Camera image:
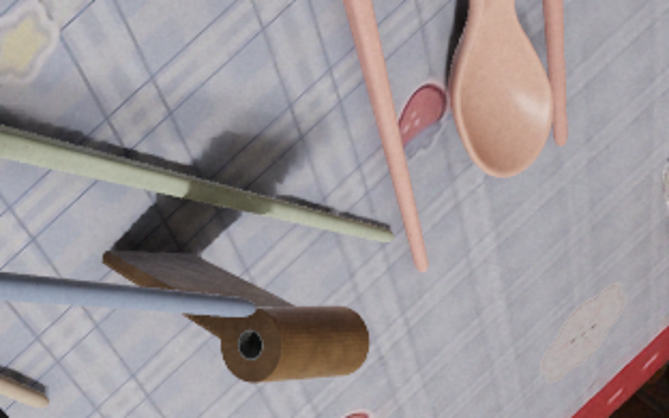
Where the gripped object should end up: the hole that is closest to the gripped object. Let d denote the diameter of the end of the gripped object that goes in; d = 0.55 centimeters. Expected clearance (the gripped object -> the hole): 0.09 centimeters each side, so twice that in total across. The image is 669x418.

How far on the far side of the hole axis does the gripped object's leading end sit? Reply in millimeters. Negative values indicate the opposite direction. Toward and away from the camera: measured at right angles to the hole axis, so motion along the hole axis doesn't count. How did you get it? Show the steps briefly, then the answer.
Leading end at (255, 308), hole at (250, 345)
Gap along the axis ≈ 0.9 mm
Pushed straight in, it lands at (257, 308)
Its miss has a component of 8.5 px closer to the camera
Scale that way ≈ 3.14 px/mm
Offset = 8.5 / 3.14 = 2.7 mm
So: -2.7
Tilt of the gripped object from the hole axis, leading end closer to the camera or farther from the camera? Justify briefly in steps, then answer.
Leading end at (255, 308)
50 mm back along its center line: (110, 295)
If it were straight, that would be at (120, 310)
The difference has a component of 9.9 px farther from the camera
At about 3.12 px/mm, that's 9.9 / 3.12 = 3.2 mm
Its rear end leans asin(3.2 / 50) = 4° that way, so its leading end points closer to the camera
So: Closer
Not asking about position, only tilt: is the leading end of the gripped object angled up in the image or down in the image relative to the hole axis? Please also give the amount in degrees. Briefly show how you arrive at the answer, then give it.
Leading end at (255, 308)
50 mm back along its center line: (110, 295)
If it were straight, that would be at (120, 310)
The difference has a component of 15.6 px up in the image
At about 4.31 px/mm, that's 15.6 / 4.31 = 3.6 mm
Its rear end leans asin(3.6 / 50) = 4° that way, so its leading end points down in the image
So: Down, 4°
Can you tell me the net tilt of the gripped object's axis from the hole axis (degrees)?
6°
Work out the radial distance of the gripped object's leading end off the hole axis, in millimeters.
9.8 mm
